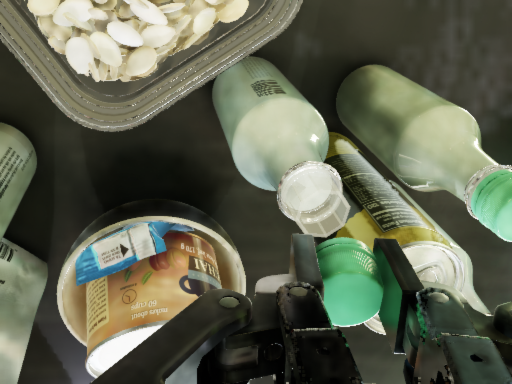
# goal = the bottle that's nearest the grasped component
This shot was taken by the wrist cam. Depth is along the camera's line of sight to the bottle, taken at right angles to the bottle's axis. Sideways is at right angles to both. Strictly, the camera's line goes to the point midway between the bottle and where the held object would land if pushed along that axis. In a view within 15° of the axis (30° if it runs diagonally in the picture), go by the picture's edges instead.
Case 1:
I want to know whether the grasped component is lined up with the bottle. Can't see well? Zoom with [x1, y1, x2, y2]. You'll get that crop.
[230, 150, 410, 330]
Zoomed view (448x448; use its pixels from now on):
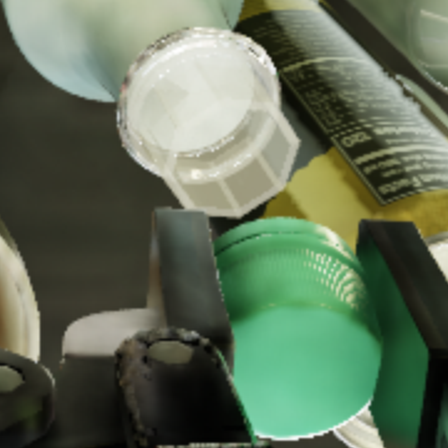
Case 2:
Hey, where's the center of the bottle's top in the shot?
x=231, y=159
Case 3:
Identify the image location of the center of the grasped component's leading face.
x=274, y=287
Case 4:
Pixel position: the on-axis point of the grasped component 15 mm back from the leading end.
x=288, y=358
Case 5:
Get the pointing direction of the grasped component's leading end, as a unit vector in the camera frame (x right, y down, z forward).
[0.02, -0.50, 0.86]
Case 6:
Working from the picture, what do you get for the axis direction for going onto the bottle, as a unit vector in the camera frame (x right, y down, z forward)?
[-0.19, -0.46, 0.87]
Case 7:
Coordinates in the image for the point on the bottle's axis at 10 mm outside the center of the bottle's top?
x=253, y=195
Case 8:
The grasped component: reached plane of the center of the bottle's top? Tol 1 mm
no
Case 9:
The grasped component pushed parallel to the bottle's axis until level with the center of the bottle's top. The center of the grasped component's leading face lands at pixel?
x=248, y=241
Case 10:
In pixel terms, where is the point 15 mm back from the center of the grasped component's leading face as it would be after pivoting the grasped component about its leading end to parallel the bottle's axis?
x=312, y=353
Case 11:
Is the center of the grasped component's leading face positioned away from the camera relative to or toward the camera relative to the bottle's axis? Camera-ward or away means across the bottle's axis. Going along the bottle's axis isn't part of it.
away
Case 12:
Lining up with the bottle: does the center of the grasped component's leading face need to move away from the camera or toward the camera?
toward
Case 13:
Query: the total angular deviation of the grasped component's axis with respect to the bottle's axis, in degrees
12°
